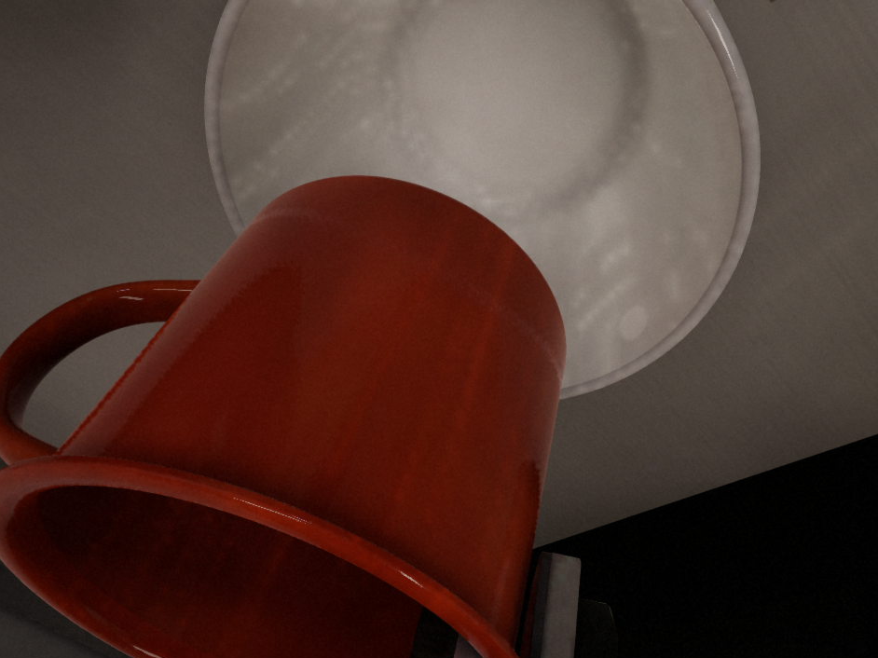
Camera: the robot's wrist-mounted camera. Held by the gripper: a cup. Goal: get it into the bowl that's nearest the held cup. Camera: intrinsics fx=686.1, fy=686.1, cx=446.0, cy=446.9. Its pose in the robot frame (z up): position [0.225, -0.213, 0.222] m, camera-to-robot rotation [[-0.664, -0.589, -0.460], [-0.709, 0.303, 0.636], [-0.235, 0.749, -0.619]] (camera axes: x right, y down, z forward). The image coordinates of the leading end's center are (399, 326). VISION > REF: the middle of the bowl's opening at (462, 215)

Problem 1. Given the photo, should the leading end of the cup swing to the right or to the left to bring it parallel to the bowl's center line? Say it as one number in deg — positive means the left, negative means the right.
1
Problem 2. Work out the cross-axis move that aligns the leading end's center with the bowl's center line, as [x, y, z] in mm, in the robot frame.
[4.2, -15.7, 0.0]
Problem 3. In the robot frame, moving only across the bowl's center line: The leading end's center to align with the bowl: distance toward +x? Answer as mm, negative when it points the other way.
4.2
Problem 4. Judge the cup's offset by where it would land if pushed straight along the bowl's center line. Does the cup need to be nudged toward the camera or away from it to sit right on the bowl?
Toward it
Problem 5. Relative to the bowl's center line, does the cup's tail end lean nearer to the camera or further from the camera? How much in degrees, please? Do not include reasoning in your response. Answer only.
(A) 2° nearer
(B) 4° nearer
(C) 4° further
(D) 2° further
D
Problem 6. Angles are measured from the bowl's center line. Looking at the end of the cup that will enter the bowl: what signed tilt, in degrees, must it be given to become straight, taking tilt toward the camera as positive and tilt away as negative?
-2°
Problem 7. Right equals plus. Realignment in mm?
3.4 mm
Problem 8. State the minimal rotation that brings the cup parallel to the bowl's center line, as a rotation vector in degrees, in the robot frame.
[2, 0, 0]
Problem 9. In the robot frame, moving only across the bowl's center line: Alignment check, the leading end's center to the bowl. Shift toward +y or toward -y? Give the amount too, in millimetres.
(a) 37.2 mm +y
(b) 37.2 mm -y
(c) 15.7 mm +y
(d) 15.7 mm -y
d
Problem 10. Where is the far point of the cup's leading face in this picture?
(362, 417)
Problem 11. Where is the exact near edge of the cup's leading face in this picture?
(454, 193)
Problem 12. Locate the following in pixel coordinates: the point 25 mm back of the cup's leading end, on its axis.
(364, 403)
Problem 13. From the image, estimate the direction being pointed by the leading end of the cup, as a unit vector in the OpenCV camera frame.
[0.26, -0.76, 0.60]
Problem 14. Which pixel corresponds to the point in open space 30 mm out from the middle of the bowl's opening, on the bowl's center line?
(431, 290)
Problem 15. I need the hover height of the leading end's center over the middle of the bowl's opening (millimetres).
27.5
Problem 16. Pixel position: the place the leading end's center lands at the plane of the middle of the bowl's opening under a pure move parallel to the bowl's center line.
(429, 258)
